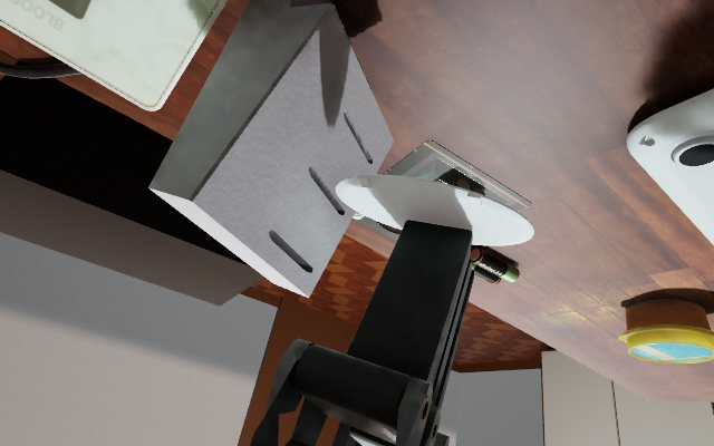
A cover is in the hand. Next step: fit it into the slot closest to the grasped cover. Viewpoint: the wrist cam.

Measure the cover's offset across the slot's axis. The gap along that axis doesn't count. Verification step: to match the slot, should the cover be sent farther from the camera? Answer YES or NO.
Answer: YES
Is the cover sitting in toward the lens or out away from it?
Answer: in
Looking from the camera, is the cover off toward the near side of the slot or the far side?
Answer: Near side
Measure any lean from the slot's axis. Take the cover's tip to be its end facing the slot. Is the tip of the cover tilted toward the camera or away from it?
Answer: toward
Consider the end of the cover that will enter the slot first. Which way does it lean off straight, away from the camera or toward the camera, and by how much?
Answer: Toward the camera, 8°
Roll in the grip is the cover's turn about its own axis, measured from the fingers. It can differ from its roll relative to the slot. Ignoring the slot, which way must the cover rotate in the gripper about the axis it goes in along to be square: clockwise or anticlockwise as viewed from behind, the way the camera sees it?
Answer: clockwise
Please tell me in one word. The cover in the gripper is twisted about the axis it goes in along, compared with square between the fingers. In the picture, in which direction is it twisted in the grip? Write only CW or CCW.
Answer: CCW
